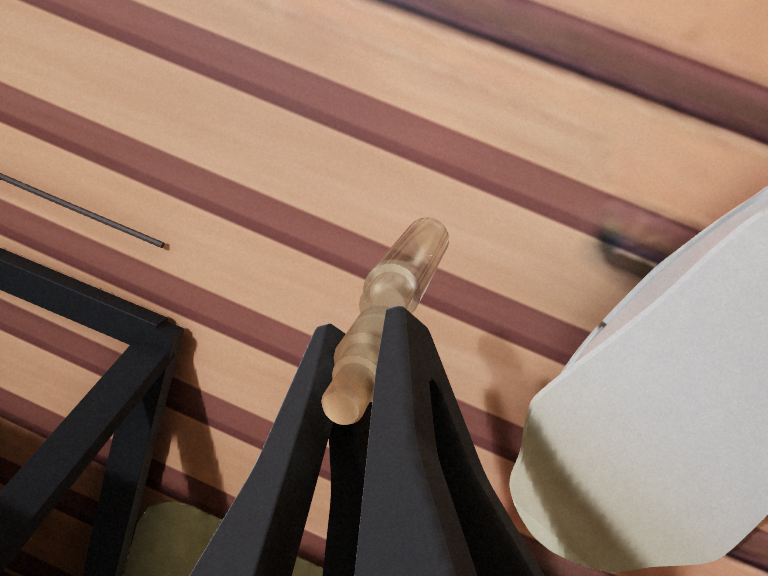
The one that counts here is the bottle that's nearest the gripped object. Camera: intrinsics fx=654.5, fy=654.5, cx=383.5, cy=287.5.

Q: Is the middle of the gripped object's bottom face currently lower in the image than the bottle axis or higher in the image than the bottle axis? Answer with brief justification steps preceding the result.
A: Leading end at [384, 335], bottle at [382, 306]
Gap along the axis ≈ 4.0 mm
Pushed straight on, it lands at [388, 328]
Its miss has a component of 21.3 px down in the image
Scale that way ≈ 4.25 px/mm
Offset = 21.3 / 4.25 = 5.0 mm
Answer: lower
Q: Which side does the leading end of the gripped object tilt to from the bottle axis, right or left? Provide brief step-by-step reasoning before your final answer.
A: Leading end at [384, 335]
20 mm back along its center line: [355, 382]
If it were straight, that would be at [361, 373]
The difference has a component of 5.7 px left
At about 5.16 px/mm, that's 5.7 / 5.16 = 1.1 mm
Its tail end leans asin(1.1 / 20) = 3° that way, so its leading end points right
Answer: right
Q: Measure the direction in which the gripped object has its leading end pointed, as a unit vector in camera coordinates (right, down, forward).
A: [0.27, -0.39, 0.88]
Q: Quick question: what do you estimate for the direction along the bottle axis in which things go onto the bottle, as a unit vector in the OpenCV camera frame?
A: [0.22, -0.29, 0.93]
